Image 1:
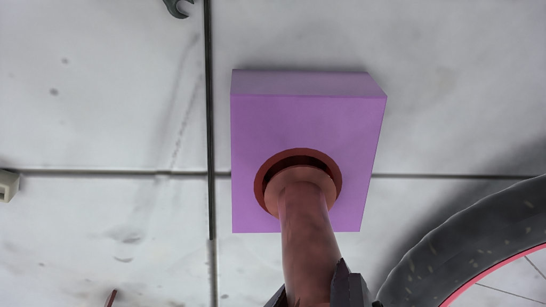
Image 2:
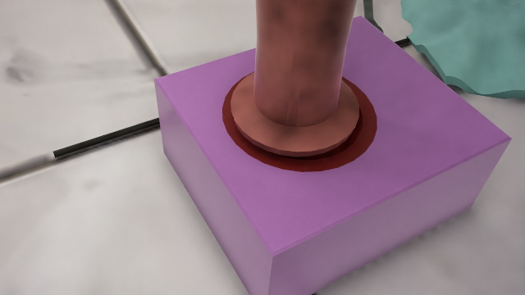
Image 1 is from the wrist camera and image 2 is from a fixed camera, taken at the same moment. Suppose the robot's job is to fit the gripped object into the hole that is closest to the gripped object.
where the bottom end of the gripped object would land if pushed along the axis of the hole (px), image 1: (299, 190)
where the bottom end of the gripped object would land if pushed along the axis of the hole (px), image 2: (293, 117)

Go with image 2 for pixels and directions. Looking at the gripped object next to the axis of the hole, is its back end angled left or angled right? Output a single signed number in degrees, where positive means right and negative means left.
-1
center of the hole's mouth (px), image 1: (298, 186)
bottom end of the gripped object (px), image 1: (299, 193)
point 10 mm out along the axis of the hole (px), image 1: (300, 196)
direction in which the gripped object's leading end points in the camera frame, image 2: [-0.03, 0.67, 0.74]
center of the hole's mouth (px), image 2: (299, 112)
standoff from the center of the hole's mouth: 3 mm
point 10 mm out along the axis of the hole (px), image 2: (302, 90)

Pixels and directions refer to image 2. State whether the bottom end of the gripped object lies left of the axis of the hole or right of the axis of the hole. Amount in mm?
left, 2 mm

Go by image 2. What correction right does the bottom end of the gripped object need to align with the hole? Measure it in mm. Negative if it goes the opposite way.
2
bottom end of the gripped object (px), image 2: (294, 110)
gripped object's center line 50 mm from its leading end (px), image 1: (311, 256)
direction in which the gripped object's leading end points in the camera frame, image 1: [-0.05, -0.53, 0.85]

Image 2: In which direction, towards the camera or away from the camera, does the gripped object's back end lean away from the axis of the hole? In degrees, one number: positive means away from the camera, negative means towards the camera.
0
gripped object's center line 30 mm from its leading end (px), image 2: (301, 36)

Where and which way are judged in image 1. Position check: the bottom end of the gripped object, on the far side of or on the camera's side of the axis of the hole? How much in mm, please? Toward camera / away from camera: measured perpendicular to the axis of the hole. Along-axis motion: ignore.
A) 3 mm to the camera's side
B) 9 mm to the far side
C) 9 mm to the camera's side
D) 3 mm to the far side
D

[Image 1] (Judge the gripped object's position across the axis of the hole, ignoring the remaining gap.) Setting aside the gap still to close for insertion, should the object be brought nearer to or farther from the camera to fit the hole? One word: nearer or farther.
nearer
